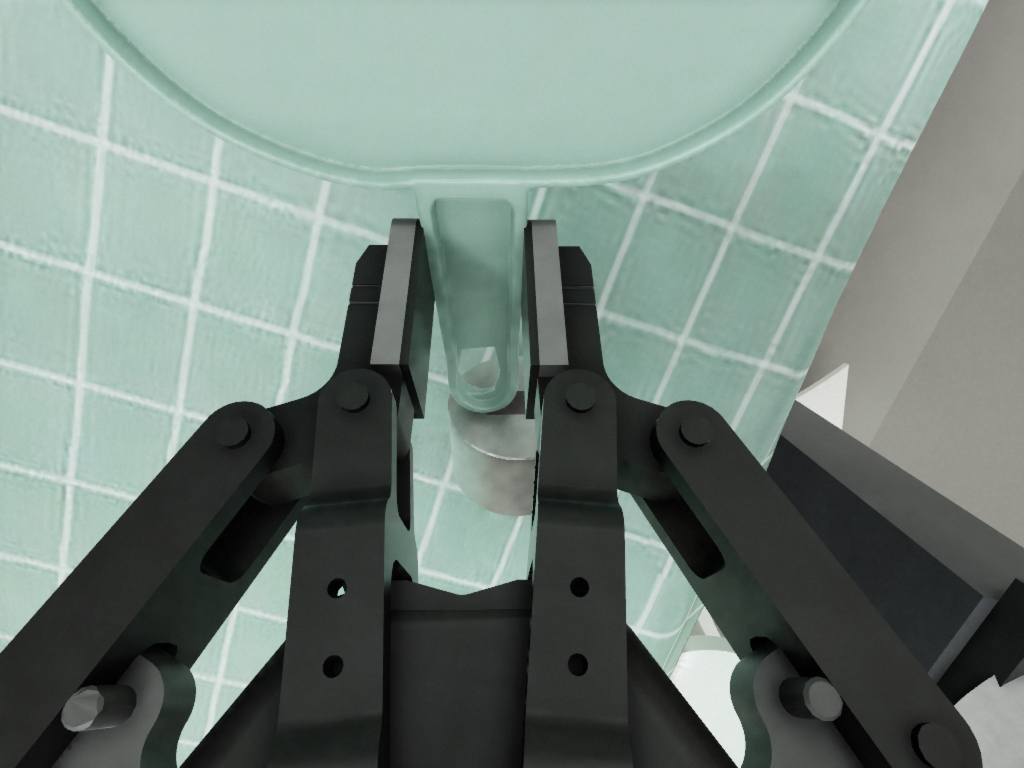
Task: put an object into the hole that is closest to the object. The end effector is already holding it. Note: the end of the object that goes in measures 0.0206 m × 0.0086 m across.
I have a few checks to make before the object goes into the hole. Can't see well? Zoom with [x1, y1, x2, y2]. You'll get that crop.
[350, 220, 630, 500]
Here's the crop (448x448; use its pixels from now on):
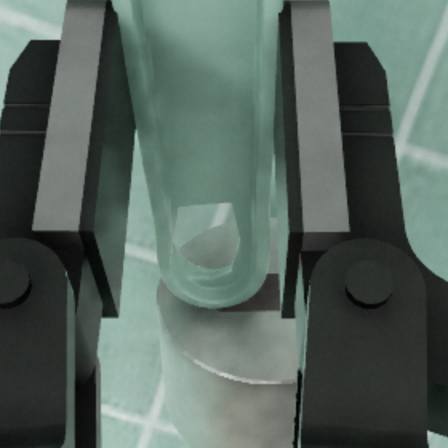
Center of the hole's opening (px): (268, 292)
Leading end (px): (214, 293)
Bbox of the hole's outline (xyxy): [212, 272, 325, 311]
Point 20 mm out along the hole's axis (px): (272, 217)

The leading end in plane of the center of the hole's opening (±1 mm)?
Yes
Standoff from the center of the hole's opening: 0.05 cm
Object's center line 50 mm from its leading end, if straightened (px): (211, 75)
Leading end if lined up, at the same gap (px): (268, 290)
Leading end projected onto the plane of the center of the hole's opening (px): (214, 295)

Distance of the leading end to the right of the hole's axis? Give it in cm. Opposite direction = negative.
-1.05

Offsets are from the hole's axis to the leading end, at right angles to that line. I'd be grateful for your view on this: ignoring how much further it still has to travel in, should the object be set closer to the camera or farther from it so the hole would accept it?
farther

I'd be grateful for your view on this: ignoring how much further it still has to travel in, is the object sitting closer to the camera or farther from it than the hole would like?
closer

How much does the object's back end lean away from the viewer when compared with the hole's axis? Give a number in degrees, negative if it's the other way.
-9

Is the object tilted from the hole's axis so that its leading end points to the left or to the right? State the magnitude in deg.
Right, 1°

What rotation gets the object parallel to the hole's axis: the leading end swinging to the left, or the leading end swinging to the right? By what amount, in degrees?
Left, 1°
